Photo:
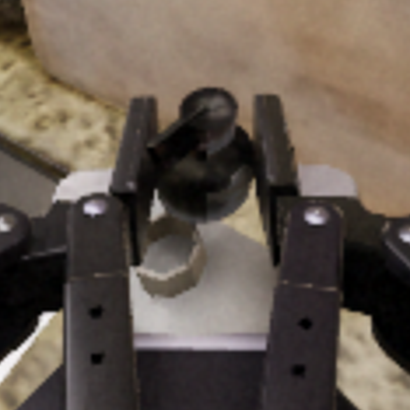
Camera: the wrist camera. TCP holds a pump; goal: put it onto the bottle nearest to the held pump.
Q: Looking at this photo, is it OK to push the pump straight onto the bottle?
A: Not yet. Swing the pump's top 10.9° left and 3.6° away from the camera, pivoting on its lower end. Move the pump 14.3 mm left and 9.0 mm towards the camera. Then push it straight on.
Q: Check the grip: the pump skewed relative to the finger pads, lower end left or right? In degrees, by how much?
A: Left, 2.7°
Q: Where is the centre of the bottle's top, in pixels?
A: (164, 243)
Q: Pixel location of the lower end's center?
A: (204, 184)
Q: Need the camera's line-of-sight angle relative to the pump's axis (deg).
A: 36.0°
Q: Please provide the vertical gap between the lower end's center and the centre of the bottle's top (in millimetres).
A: 6.0 mm
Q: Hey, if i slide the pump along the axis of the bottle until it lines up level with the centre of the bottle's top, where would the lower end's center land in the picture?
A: (207, 197)
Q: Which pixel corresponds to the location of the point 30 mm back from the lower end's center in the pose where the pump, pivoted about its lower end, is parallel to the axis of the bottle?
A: (183, 108)
